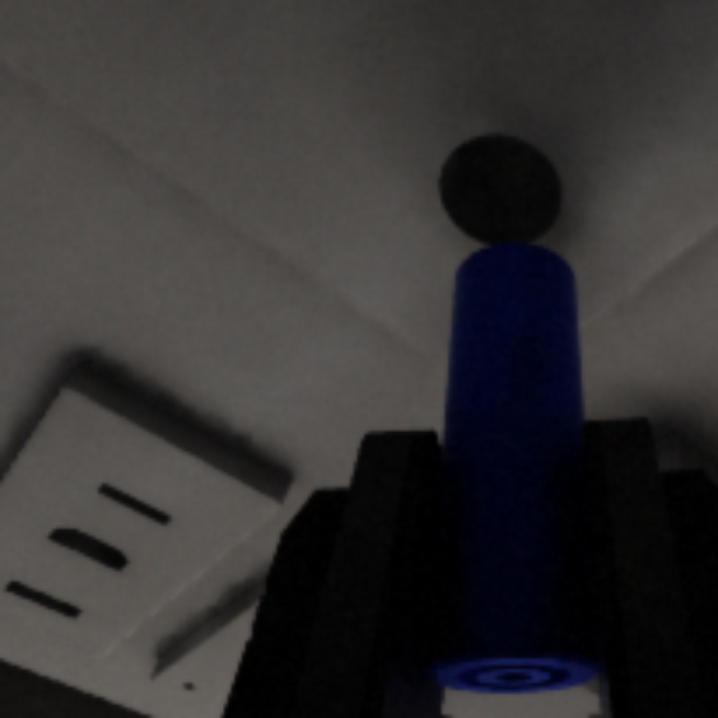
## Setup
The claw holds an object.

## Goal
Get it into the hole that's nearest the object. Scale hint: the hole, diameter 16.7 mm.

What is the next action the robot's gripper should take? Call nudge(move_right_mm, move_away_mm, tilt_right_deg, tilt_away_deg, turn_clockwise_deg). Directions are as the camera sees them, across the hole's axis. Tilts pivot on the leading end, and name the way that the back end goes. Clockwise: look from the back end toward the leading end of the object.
nudge(-4.9, -7.3, -9, -12, 0)
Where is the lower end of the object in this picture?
(515, 282)
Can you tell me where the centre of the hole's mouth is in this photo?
(500, 194)
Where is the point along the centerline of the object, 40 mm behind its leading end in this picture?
(513, 583)
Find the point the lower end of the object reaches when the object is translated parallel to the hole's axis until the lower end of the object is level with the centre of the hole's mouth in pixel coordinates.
(523, 246)
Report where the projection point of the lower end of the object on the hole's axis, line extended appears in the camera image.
(490, 228)
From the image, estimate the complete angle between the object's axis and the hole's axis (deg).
15°
